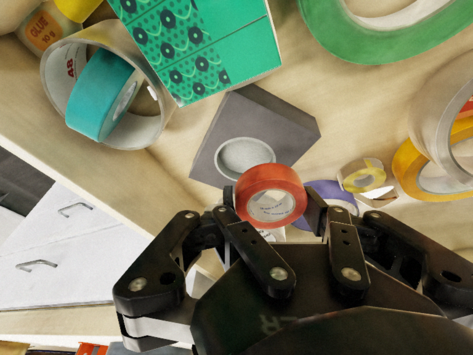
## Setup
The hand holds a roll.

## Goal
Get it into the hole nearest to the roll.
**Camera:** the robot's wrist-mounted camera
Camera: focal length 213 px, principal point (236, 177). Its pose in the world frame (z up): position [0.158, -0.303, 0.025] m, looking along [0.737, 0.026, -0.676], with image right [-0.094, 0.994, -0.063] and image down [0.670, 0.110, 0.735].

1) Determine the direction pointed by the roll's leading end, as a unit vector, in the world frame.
[0.16, -0.06, -0.99]

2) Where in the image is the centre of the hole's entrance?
(244, 162)

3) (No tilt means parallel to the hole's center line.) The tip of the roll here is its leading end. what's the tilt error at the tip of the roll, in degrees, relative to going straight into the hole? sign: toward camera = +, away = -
-8°

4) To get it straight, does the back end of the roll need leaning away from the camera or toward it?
Away from the camera

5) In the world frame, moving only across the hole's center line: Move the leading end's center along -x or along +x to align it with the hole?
+x

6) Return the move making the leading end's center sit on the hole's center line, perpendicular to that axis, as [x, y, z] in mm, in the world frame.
[9.7, -18.9, 0.0]

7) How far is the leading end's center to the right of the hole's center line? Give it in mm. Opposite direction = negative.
20.2

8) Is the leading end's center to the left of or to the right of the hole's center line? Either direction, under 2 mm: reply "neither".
right

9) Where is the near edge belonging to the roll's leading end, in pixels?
(268, 162)

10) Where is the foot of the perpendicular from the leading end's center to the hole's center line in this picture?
(243, 194)

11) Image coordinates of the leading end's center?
(267, 189)

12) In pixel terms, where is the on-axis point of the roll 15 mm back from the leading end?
(270, 203)

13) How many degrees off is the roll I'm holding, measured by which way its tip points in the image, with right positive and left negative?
-5°

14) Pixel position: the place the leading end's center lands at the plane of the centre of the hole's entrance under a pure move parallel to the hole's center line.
(266, 156)

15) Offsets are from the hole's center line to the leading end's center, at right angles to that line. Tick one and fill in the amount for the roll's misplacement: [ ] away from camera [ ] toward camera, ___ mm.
Toward camera, 6.7 mm

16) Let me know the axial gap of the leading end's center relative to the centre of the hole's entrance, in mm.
39.4 mm

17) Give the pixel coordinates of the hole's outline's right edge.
(273, 162)

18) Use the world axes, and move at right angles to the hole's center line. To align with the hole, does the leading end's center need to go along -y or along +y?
-y
